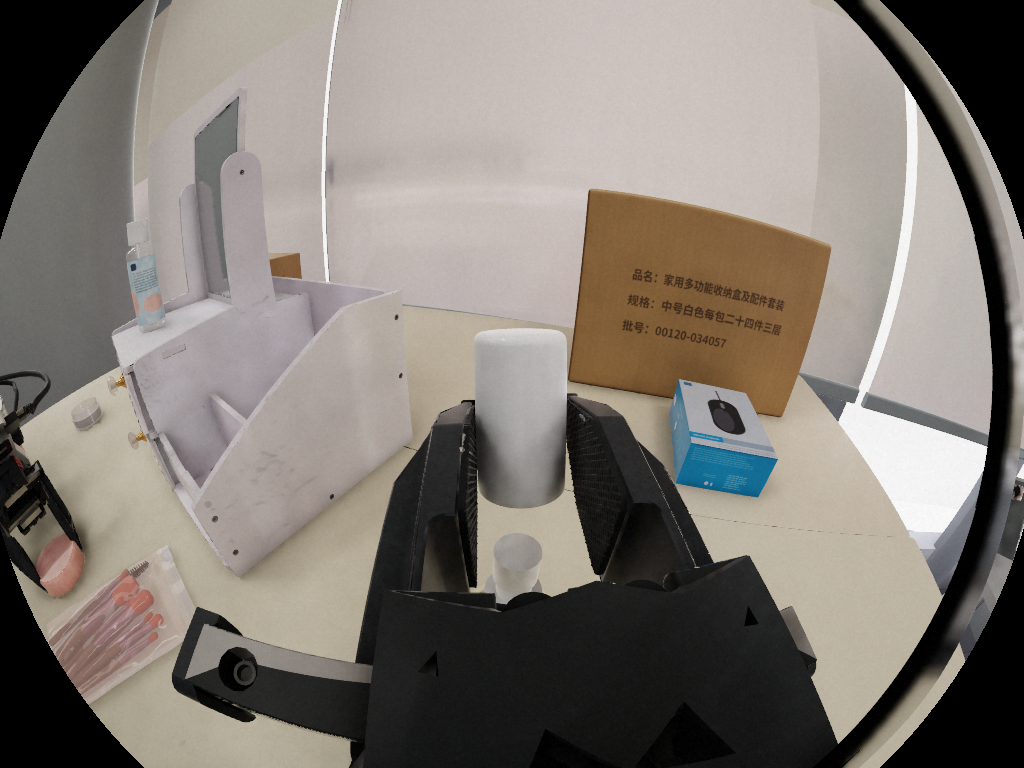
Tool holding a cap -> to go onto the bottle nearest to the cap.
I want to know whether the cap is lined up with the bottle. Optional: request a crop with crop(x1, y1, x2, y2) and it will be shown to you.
crop(340, 320, 740, 720)
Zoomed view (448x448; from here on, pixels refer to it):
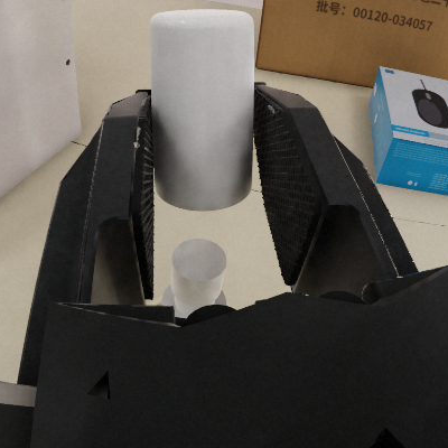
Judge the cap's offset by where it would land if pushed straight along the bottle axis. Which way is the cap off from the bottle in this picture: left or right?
left
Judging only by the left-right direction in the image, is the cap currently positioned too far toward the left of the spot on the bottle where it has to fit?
Yes
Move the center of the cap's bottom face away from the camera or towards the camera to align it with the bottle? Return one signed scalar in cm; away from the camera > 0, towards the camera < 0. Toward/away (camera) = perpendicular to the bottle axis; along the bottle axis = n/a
-0.90
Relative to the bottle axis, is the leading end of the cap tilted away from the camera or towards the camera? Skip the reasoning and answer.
Towards
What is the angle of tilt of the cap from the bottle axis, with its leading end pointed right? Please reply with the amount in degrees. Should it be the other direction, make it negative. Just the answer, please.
5
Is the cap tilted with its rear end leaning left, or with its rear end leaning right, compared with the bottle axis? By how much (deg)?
Left, 5°
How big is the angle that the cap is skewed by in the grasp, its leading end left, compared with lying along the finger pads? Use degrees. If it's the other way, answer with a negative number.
-1
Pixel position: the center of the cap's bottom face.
[203, 186]
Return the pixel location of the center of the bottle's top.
[199, 257]
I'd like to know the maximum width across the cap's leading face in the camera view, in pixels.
97 px
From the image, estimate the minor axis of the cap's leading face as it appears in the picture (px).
46 px
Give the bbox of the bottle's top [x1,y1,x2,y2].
[171, 236, 227, 279]
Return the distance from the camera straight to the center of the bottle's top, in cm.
11.0 cm
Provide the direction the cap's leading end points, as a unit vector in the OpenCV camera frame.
[0.02, 0.98, 0.22]
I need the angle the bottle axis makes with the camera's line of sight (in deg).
37°
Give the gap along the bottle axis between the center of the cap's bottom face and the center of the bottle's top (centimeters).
1.76 cm
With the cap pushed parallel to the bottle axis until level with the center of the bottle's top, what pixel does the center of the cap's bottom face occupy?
[198, 231]
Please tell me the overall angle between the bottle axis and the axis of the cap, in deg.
15°
